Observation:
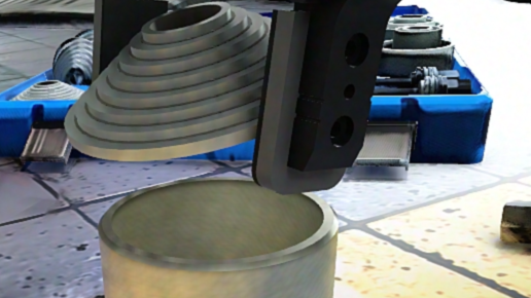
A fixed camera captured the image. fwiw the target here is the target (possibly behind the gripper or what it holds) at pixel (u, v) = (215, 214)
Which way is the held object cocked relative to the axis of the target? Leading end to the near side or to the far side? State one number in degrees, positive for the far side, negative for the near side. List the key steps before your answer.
If it were straight, the held object would be seen about 78° from end-on
It's seen about 71° from end-on
Its top leans 78 - 71 = 7° to the near side, so its leading end points to the far side
=> 7
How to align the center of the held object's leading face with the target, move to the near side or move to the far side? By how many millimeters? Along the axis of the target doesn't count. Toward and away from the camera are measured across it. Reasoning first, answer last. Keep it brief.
Leading end at [201, 96], target at [215, 214]
Gap along the axis ≈ 34.9 mm
Pushed straight on, it lands at [204, 216]
Its miss has a component of 2.2 px to the near side
Scale that way ≈ 1.29 px/mm
Offset = 2.2 / 1.29 = 1.7 mm
=> 1.7 mm to the far side
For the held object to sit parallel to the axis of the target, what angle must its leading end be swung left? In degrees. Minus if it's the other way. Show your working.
Leading end at [201, 96]
20 mm back along its center line: [185, 21]
If it were straight, that would be at [199, 17]
The difference has a component of 13.8 px left
At about 3.98 px/mm, that's 13.8 / 3.98 = 3.5 mm
Its top leans asin(3.5 / 20) = 10° that way, so its leading end points right
=> 10
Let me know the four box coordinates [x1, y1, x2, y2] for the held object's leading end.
[68, 43, 349, 162]
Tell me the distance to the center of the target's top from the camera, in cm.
19.8 cm
